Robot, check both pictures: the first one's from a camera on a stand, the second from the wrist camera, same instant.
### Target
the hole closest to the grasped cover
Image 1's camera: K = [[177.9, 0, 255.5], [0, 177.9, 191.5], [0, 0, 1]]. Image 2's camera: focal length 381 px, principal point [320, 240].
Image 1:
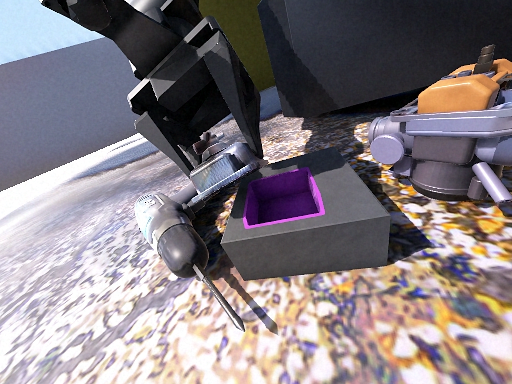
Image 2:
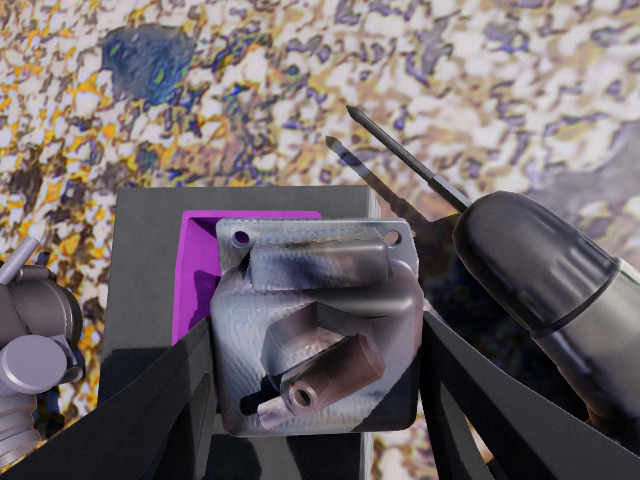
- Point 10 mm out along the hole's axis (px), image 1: [275, 184]
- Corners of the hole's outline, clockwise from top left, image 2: [185, 217], [330, 218], [321, 410], [171, 390]
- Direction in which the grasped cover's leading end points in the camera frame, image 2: [-0.01, -0.28, 0.96]
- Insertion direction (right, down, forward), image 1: [0.32, 0.81, 0.50]
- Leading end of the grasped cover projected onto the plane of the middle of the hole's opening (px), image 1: [243, 200]
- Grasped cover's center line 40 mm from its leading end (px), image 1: [212, 142]
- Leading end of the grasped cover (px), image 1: [235, 182]
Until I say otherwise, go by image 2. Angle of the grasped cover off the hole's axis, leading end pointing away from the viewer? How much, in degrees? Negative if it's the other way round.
8.2
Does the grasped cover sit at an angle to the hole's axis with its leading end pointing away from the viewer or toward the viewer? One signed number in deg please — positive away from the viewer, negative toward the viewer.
8.2
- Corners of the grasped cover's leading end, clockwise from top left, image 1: [188, 208], [253, 170], [271, 163], [225, 189]
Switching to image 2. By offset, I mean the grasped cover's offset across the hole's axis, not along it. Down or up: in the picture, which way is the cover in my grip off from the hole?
down
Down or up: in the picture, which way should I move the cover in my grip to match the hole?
up
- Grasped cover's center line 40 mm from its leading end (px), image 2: [323, 417]
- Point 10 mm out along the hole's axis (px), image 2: [236, 308]
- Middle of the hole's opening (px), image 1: [278, 193]
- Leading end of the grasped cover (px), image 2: [320, 323]
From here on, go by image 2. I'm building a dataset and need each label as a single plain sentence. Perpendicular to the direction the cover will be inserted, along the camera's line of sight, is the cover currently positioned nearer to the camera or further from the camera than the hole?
It is positioned nearer to the camera.
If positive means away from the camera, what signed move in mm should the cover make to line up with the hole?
+31 mm
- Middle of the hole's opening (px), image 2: [248, 306]
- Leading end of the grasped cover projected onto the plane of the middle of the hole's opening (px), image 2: [333, 317]
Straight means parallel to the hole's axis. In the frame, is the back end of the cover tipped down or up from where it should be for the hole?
down
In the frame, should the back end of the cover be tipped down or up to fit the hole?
up
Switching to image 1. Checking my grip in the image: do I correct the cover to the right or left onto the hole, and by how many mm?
Right, 32 mm
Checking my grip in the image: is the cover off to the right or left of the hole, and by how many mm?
Left, 32 mm
